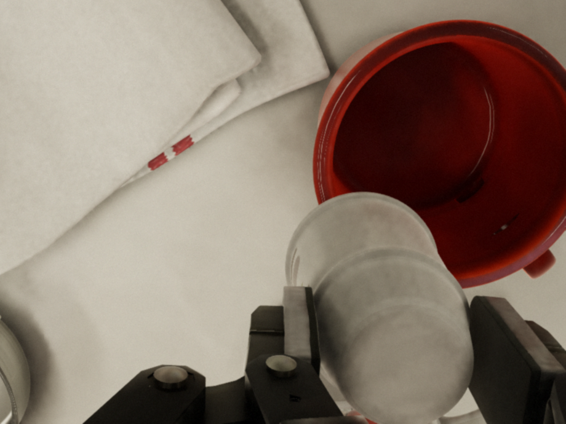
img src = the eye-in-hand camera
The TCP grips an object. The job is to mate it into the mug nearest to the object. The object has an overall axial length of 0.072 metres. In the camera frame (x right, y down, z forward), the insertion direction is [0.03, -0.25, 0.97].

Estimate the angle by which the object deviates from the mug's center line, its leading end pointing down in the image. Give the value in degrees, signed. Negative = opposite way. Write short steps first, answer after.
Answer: Leading end at [360, 265]
50 mm back along its center line: [389, 329]
If it were straight, that would be at [387, 341]
The difference has a component of 12.1 px up in the image
At about 3.94 px/mm, that's 12.1 / 3.94 = 3.1 mm
Its back end leans asin(3.1 / 50) = 4° that way, so its leading end points down in the image
Answer: 4
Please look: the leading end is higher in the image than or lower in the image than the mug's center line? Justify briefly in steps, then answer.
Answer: Leading end at [360, 265], mug at [450, 162]
Gap along the axis ≈ 29.2 mm
Pushed straight in, it lands at [350, 235]
Its miss has a component of 73.3 px down in the image
Scale that way ≈ 2.87 px/mm
Offset = 73.3 / 2.87 = 25.5 mm
Answer: lower
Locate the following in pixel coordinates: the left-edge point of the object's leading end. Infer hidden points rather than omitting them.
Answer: [285, 265]
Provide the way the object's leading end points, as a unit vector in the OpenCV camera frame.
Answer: [0.02, -0.19, 0.98]
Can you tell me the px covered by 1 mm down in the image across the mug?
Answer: 3.0
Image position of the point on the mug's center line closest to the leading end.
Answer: [475, 184]
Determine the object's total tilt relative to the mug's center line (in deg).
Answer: 4°
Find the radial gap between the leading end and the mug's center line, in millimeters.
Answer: 41.1 mm
